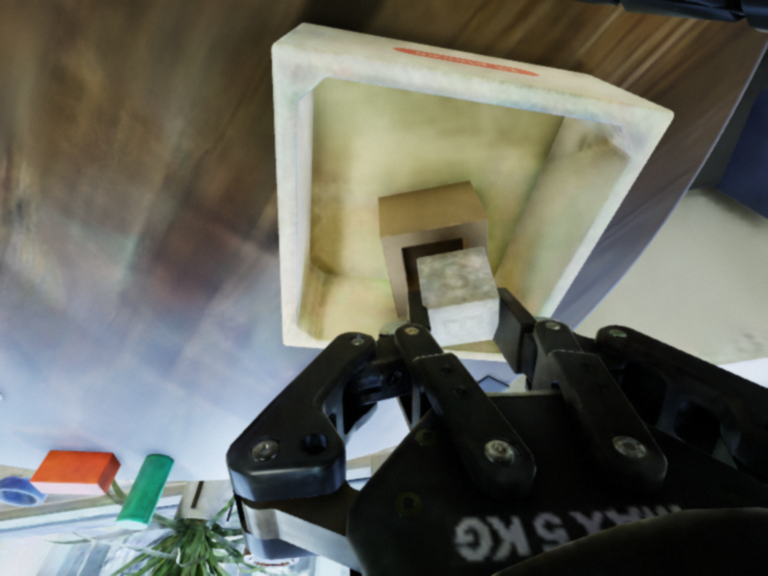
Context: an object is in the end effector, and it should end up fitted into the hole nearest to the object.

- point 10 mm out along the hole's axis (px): [440, 282]
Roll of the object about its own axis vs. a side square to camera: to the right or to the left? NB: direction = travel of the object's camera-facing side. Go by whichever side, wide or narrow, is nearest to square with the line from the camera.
right
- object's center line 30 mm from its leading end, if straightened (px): [464, 318]
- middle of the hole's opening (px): [437, 269]
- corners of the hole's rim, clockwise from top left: [400, 248], [468, 236], [470, 288], [409, 297]
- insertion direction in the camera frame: [-0.03, -0.65, 0.76]
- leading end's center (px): [452, 273]
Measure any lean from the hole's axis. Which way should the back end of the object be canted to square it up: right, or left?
It should be canted right.
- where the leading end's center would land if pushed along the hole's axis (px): [449, 266]
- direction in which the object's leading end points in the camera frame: [-0.03, -0.75, 0.66]
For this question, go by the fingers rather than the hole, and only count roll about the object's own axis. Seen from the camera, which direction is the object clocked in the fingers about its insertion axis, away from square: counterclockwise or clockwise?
counterclockwise
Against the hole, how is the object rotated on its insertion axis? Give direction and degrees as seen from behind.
Anticlockwise 2°
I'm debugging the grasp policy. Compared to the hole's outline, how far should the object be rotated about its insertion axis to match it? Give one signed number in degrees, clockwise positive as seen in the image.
2°
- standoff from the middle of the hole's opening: 6.1 mm
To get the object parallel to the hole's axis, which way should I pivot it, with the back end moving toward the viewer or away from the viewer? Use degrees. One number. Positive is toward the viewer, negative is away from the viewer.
8
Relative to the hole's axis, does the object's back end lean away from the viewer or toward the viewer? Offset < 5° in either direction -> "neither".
away
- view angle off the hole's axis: 39°
